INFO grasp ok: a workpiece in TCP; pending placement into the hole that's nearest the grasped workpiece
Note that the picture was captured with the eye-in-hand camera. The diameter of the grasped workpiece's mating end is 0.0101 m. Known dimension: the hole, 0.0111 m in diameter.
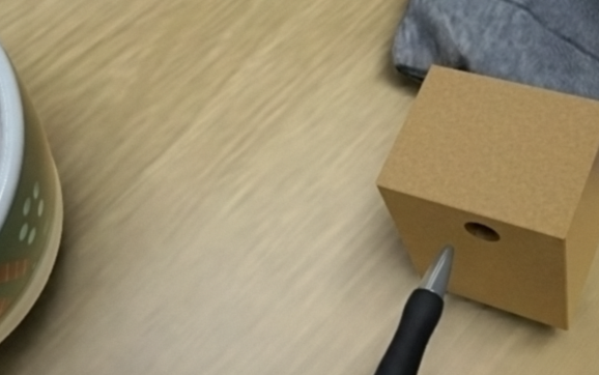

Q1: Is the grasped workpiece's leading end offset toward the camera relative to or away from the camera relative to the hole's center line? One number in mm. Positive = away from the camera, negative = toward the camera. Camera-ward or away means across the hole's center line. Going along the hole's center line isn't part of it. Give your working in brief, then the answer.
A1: Leading end at [450, 246], hole at [482, 231]
Gap along the axis ≈ 8.7 mm
Pushed straight in, it lands at [461, 220]
Its miss has a component of 2.4 px toward the camera
Scale that way ≈ 1.28 px/mm
Offset = 2.4 / 1.28 = 1.9 mm
Answer: -1.9
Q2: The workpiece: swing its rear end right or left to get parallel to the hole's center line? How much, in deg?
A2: 0°
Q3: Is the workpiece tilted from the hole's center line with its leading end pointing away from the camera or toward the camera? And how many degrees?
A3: away, 11°
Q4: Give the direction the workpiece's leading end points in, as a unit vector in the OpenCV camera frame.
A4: [0.37, -0.77, 0.52]
